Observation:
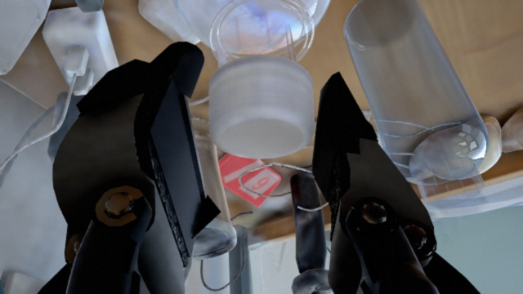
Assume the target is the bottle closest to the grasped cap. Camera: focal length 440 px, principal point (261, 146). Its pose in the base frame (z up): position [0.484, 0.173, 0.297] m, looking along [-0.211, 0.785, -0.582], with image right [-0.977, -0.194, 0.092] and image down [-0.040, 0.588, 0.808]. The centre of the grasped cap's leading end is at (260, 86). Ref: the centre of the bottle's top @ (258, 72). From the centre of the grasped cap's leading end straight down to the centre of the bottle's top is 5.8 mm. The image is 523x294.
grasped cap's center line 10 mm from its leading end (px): (261, 116)
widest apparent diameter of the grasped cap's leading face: 103 px
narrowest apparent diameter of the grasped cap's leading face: 58 px
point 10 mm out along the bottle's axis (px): (261, 97)
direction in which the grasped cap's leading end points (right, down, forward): [-0.02, -0.90, 0.44]
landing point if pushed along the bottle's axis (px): (259, 72)
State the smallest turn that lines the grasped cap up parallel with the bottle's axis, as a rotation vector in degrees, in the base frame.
[10, -2, 0]
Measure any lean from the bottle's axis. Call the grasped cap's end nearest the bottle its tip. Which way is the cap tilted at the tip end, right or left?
Right
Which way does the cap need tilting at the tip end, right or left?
Left
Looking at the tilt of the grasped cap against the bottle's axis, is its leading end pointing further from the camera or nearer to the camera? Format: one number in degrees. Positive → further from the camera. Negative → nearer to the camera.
-10
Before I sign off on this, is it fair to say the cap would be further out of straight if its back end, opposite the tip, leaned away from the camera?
Yes
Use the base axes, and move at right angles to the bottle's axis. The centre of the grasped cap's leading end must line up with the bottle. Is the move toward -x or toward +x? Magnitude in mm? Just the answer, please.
0.1 mm +x
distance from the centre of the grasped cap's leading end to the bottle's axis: 0.1 mm
